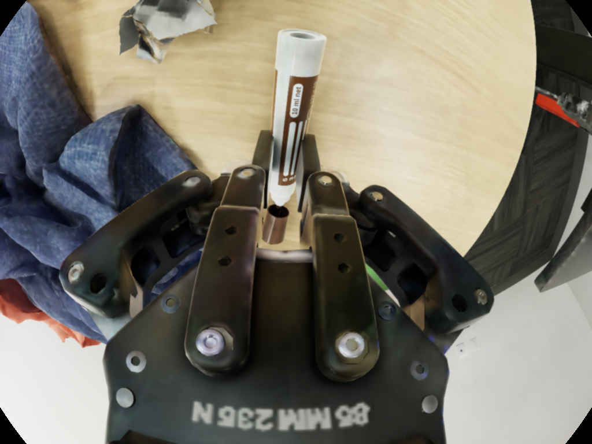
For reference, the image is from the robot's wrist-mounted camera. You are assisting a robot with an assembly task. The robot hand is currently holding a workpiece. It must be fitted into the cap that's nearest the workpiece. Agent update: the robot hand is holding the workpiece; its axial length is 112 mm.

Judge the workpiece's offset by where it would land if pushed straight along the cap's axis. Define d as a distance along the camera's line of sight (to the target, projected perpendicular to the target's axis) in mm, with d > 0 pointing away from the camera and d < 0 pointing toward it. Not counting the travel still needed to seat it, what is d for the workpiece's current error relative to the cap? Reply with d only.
3.0
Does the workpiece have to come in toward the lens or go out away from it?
in
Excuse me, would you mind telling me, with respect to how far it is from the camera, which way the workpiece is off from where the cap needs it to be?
Too far from the camera
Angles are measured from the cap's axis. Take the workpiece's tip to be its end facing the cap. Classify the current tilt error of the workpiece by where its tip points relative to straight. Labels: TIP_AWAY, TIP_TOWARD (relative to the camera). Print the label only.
TIP_AWAY
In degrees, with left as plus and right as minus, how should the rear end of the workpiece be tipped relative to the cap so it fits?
-5°
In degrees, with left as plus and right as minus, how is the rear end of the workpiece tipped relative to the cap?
+5°
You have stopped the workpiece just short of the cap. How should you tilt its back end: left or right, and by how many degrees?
Right, 5°
